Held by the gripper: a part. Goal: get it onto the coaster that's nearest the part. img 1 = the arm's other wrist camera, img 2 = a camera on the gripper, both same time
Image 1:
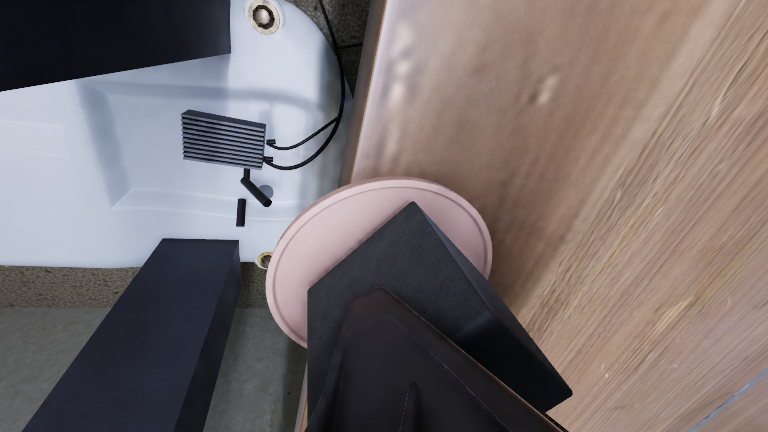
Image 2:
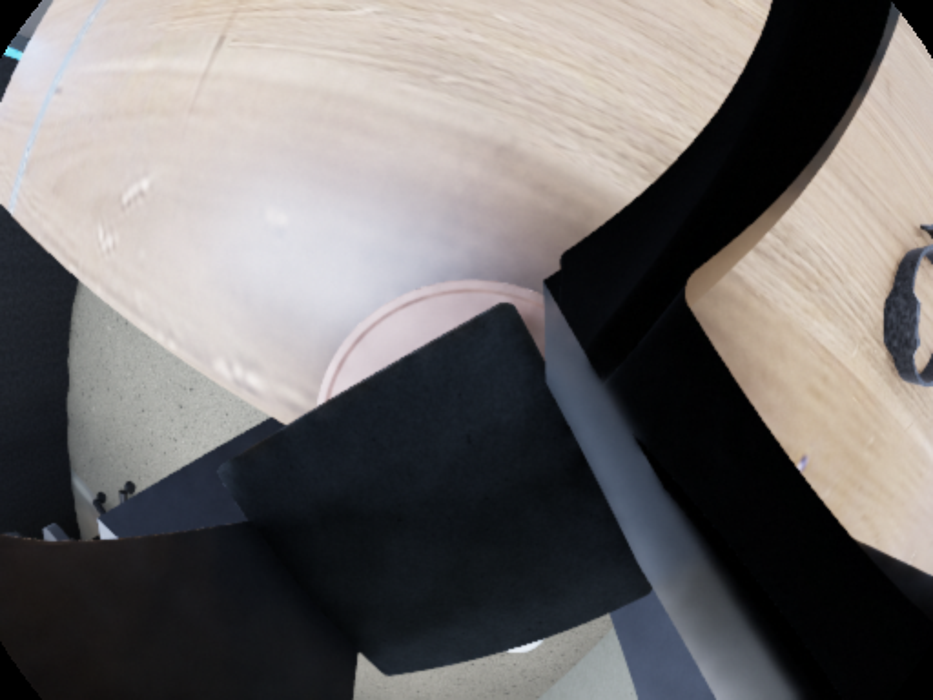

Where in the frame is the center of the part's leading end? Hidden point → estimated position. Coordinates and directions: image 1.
(401, 282)
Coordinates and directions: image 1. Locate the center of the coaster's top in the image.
(386, 283)
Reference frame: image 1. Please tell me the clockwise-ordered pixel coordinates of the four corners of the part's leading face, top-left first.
(305, 289), (412, 198), (484, 276), (393, 344)
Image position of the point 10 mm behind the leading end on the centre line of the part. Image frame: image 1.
(408, 300)
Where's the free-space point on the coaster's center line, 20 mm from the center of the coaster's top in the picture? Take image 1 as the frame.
(398, 321)
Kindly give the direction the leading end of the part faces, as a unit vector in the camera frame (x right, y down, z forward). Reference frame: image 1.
[-0.22, -0.48, 0.85]
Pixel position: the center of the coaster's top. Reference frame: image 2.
(471, 450)
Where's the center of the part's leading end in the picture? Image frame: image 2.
(460, 436)
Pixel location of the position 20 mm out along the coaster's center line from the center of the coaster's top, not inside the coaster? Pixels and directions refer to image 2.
(467, 482)
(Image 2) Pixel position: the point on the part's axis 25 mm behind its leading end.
(450, 476)
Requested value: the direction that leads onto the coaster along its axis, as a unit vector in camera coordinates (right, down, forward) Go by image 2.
[0.06, -0.13, 0.99]
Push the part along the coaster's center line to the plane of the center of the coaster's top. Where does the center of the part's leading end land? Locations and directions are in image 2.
(461, 430)
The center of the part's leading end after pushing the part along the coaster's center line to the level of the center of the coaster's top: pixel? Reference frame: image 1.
(398, 274)
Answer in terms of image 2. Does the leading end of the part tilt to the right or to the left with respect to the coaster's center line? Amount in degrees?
right, 1°
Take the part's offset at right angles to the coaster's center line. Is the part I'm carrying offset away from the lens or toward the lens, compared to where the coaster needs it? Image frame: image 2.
It's offset toward the lens.
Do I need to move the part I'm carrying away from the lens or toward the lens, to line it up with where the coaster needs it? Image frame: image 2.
I need to move it away from the lens.
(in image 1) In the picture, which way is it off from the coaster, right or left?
right
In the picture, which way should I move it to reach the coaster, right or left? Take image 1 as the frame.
left
